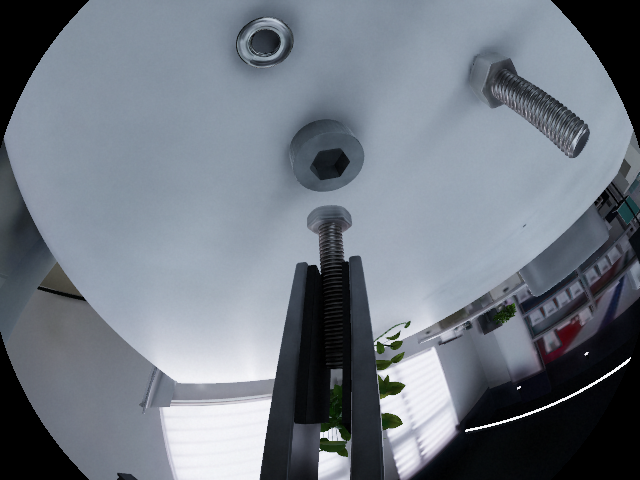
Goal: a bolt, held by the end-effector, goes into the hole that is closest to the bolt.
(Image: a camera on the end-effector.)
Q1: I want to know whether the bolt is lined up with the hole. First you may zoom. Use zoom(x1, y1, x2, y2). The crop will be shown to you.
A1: zoom(190, 70, 540, 420)
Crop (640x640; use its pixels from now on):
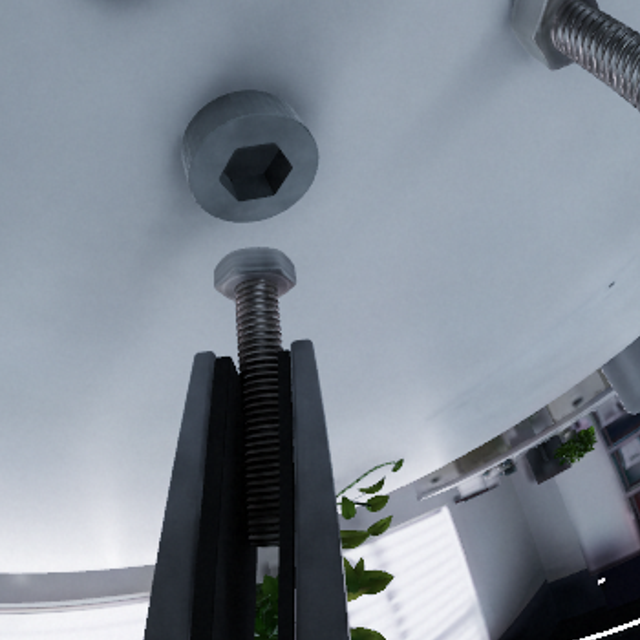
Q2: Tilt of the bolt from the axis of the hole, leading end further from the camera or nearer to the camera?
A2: nearer
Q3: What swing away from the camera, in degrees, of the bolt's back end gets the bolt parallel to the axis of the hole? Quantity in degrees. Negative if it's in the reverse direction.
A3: -8.7
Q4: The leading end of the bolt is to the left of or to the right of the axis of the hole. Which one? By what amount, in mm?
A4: 9 mm left
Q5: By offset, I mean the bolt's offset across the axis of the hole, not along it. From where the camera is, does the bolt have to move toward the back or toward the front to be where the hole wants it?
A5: front
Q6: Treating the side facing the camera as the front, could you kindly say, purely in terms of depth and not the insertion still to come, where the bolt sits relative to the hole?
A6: Behind it
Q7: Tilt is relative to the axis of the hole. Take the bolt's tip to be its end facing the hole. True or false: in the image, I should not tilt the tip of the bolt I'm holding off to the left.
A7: False
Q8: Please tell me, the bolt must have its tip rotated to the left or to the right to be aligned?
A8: To the left.
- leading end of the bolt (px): [254, 265]
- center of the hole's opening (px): [256, 173]
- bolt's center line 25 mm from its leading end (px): [261, 371]
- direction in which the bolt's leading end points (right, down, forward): [-0.05, -0.92, 0.39]
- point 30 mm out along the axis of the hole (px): [294, 258]
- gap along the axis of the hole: 22 mm
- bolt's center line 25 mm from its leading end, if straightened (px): [286, 359]
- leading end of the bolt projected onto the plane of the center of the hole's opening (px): [232, 203]
